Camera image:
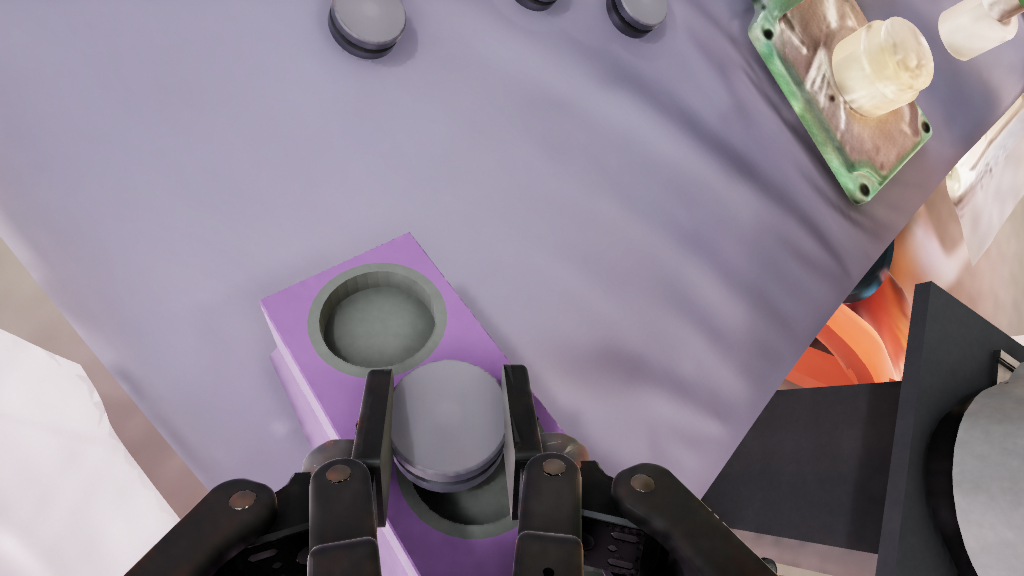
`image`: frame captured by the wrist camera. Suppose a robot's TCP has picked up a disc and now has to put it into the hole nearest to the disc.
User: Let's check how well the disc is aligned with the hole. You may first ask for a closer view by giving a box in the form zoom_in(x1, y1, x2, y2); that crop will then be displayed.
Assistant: zoom_in(300, 306, 570, 576)
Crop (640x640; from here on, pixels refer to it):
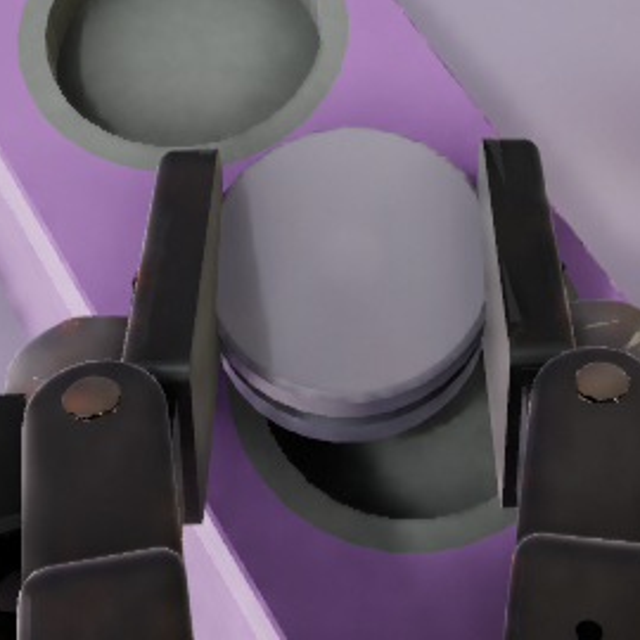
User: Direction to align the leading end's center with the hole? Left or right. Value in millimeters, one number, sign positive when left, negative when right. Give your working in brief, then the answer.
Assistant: Leading end at (352, 308), hole at (413, 361)
Gap along the axis ≈ 2.0 mm
Pushed straight in, it lands at (352, 315)
Its miss has a component of 64.2 px left
Scale that way ≈ 8.16 px/mm
Offset = 64.2 / 8.16 = 7.9 mm
Final answer: -7.9
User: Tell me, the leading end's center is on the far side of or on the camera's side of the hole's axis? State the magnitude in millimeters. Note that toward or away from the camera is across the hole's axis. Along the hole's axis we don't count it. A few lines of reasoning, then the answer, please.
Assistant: Leading end at (352, 308), hole at (413, 361)
Gap along the axis ≈ 2.0 mm
Pushed straight in, it lands at (352, 315)
Its miss has a component of 43.7 px away from the camera
Scale that way ≈ 7.81 px/mm
Offset = 43.7 / 7.81 = 5.6 mm
Final answer: Far side, 5.6 mm
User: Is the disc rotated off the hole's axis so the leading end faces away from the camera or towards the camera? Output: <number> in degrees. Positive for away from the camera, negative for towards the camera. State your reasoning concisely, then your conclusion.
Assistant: Leading end at (352, 308)
10 mm back along its center line: (351, 275)
If it were straight, that would be at (352, 275)
The difference has a component of 0.3 px away from the camera
At about 7.98 px/mm, that's 0.3 / 7.98 = 0.0 mm
Its rear end leans asin(0.0 / 10) = 0° that way
Final answer: 0
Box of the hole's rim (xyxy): [258, 220, 567, 519]
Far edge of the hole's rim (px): (419, 220)
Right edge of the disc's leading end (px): (488, 313)
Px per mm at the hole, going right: 8.2
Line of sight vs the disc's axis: 23 degrees
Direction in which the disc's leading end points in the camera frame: [-0.07, 0.58, 0.81]
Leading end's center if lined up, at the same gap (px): (414, 355)
